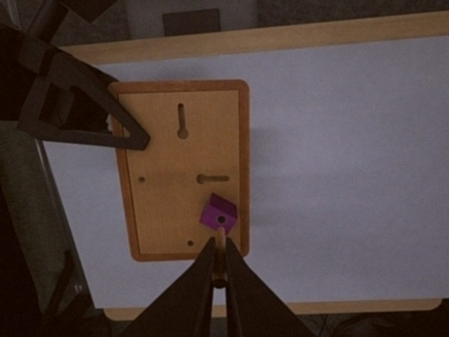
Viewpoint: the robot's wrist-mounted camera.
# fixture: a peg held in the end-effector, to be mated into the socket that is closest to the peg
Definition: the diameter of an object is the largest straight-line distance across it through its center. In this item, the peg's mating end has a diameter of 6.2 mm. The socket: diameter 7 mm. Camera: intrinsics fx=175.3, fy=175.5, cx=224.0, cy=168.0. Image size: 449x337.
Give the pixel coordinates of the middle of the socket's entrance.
(221,219)
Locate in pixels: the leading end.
(220,229)
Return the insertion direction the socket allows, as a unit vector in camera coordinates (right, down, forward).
[0.02, -0.24, 0.97]
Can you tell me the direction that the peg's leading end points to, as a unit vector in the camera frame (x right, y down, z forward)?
[0.00, -0.32, 0.95]
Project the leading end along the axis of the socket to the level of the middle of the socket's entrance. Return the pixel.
(221,217)
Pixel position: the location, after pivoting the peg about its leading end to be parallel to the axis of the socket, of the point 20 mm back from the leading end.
(219,248)
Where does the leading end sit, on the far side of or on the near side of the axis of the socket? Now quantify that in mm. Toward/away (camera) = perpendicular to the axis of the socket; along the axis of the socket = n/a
2.0 mm to the near side
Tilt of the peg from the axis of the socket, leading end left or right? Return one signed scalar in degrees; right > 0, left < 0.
-2
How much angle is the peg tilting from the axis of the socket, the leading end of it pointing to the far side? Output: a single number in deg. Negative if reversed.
-5
